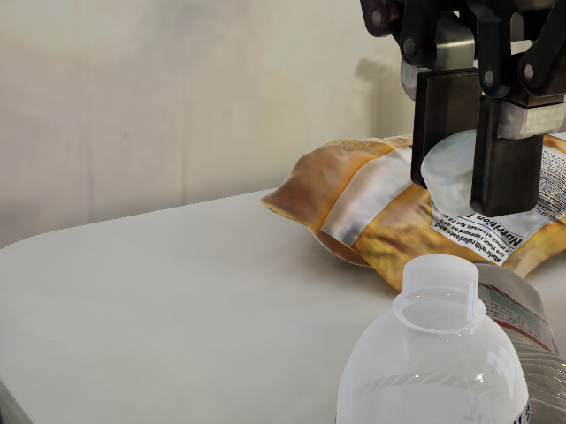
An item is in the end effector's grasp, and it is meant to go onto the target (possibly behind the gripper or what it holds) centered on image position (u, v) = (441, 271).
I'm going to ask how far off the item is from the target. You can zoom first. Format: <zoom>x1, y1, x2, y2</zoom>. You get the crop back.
<zoom>340, 110, 550, 320</zoom>
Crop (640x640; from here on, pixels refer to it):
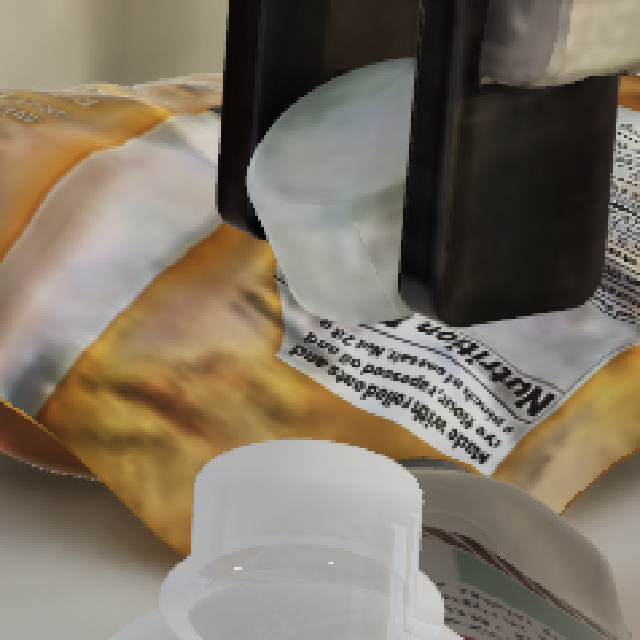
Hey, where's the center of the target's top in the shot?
(308, 492)
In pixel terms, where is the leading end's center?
(412, 239)
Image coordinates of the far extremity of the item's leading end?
(408, 165)
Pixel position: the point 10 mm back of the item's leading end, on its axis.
(379, 163)
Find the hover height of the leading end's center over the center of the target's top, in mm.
29 mm
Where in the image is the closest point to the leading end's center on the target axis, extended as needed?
(324, 241)
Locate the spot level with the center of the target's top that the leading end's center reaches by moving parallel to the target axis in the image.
(395, 490)
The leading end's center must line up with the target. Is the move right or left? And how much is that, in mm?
Left, 9 mm
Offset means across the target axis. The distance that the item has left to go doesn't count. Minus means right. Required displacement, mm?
9 mm
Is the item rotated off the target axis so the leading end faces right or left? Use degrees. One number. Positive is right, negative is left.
+23
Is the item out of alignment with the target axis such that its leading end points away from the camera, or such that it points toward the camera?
Away
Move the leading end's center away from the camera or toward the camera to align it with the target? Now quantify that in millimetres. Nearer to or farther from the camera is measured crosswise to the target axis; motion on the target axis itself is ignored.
Toward, 2 mm
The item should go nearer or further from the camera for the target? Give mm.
Nearer, 2 mm.
